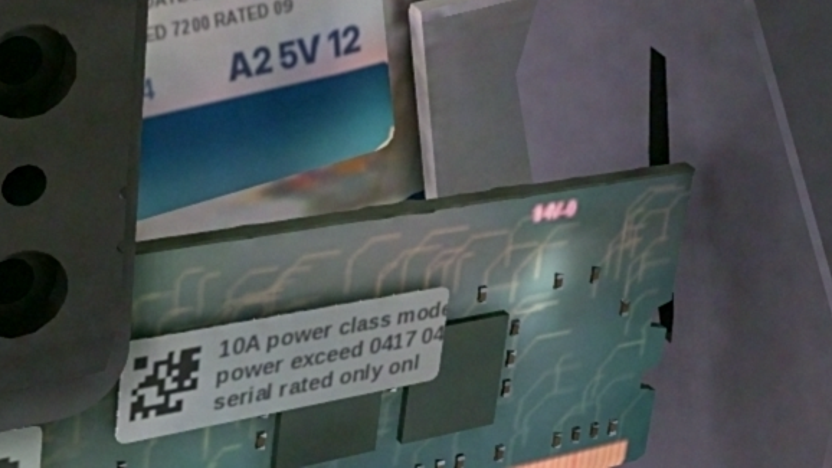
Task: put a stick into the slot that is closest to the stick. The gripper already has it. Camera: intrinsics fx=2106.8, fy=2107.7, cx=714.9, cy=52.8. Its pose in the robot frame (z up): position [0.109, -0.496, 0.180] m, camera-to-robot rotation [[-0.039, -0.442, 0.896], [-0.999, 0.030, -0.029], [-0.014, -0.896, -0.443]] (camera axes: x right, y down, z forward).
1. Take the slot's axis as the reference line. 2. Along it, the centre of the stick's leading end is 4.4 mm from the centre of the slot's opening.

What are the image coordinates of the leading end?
[665, 313]

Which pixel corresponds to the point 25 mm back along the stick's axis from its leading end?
[434, 359]

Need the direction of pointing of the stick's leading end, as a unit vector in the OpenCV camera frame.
[0.78, -0.08, 0.62]

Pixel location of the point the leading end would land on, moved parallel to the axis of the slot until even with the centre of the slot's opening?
[705, 299]

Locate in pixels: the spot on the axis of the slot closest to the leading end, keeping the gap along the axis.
[620, 211]

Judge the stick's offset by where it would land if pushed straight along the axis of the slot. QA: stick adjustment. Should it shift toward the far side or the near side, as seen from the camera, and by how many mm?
Far side, 3 mm

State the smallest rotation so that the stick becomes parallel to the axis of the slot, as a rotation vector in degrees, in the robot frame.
[-11, -6, -6]

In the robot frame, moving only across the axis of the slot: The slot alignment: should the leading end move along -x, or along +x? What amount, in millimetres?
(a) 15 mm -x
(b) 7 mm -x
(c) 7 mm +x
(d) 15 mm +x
c

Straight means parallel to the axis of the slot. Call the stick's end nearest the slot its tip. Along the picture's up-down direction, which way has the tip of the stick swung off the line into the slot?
Downward

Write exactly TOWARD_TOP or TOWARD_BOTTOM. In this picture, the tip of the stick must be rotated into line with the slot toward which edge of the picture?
TOWARD_TOP

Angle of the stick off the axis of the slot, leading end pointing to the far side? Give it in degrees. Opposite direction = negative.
+12

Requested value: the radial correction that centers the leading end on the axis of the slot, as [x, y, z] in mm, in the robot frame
[7.3, 4.0, 7.0]
